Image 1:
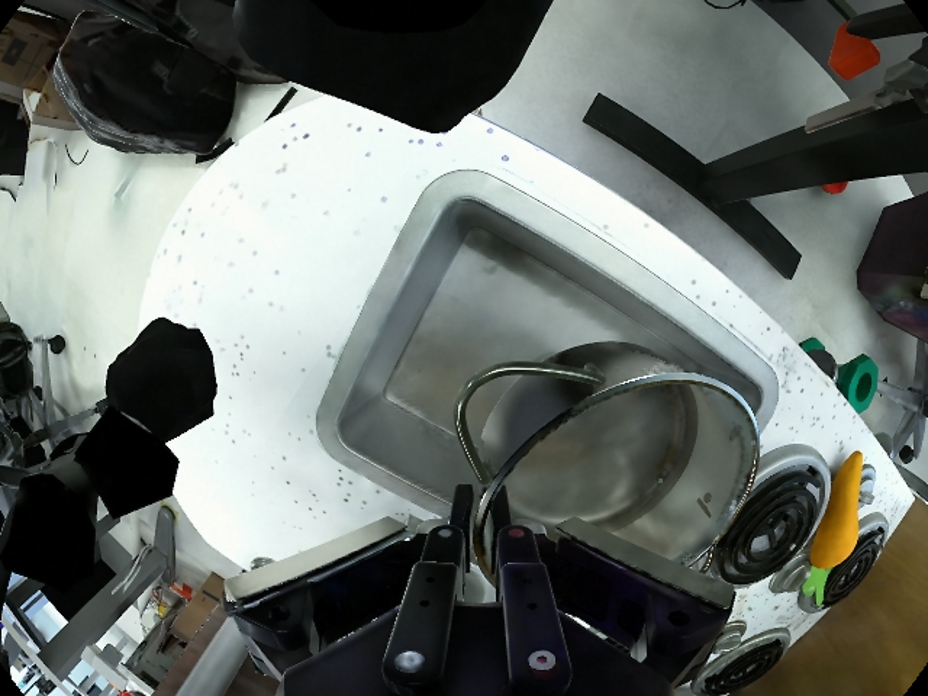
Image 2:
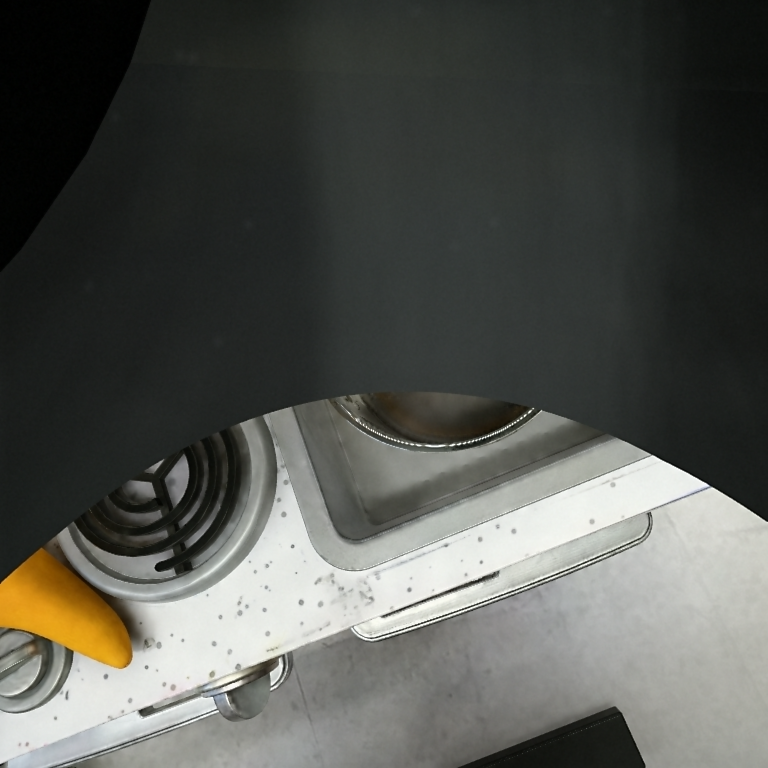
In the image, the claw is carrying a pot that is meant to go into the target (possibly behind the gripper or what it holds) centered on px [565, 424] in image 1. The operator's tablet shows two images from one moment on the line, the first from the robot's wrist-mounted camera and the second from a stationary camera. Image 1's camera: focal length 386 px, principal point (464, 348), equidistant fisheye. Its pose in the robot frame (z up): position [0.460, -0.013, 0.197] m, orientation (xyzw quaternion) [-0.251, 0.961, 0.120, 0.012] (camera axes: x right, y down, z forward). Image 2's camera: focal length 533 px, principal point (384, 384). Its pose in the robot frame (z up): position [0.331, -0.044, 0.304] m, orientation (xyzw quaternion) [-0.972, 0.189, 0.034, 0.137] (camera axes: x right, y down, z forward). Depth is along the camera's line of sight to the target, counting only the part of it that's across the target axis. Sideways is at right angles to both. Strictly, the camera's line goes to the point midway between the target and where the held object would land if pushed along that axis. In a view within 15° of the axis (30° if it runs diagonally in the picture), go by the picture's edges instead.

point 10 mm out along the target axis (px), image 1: (568, 432)
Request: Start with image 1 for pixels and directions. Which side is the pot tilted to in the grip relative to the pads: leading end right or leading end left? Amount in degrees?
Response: left, 5°
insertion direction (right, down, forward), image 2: [0.12, 0.25, 0.96]
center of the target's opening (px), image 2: (473, 345)
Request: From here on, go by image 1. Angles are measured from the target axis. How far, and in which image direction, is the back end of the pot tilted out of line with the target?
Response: 4° to the right
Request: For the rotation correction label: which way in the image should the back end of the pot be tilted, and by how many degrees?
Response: Left, 4°
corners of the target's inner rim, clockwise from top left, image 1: (453, 188), (768, 395), (626, 576), (329, 438)
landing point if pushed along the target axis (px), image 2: (455, 355)
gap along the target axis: 13.7 mm
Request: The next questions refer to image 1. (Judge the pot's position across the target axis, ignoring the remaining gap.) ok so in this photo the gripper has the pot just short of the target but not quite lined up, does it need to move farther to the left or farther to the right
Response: farther to the left
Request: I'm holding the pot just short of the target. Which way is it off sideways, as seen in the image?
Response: Right.
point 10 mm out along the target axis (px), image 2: (473, 340)
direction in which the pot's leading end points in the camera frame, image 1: [-0.04, -0.32, 0.95]
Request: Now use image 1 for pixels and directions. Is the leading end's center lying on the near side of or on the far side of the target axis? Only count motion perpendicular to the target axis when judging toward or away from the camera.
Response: far side
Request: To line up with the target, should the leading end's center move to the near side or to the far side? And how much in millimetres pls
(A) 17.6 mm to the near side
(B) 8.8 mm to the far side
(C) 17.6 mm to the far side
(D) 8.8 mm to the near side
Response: D
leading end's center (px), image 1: (588, 442)
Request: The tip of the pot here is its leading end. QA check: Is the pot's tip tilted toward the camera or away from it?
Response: The tip is tilted 9° toward the camera.
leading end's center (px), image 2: (456, 347)
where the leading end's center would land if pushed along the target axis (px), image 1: (583, 431)
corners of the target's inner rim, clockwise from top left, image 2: (255, 303), (589, 166), (725, 394), (340, 549)
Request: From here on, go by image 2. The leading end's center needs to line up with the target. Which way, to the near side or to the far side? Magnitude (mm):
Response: far side, 6.5 mm
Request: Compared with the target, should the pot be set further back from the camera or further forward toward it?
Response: Further back
